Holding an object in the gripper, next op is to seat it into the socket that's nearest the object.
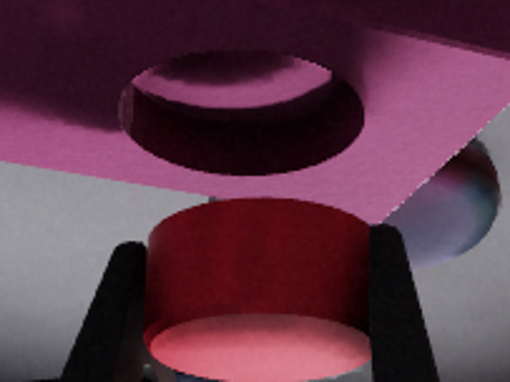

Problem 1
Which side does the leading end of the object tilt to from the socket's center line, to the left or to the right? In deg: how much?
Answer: Left, 1°

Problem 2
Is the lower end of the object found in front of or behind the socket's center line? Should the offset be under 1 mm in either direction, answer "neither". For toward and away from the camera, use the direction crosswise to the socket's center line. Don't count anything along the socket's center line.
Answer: Behind

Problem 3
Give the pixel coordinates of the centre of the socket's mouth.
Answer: [241, 119]

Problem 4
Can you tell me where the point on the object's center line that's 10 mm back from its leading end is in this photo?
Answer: [263, 321]

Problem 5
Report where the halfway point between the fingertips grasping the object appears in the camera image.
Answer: [262, 250]

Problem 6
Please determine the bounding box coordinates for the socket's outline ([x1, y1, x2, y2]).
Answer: [118, 49, 364, 176]

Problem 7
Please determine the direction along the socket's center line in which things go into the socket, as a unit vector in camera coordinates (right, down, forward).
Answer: [0.01, -0.93, 0.36]

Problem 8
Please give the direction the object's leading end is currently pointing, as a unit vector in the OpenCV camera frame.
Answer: [0.00, -0.93, 0.36]

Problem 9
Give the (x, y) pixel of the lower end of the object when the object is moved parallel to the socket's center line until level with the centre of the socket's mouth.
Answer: [265, 139]

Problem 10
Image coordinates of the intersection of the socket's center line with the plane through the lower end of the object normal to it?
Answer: [238, 231]
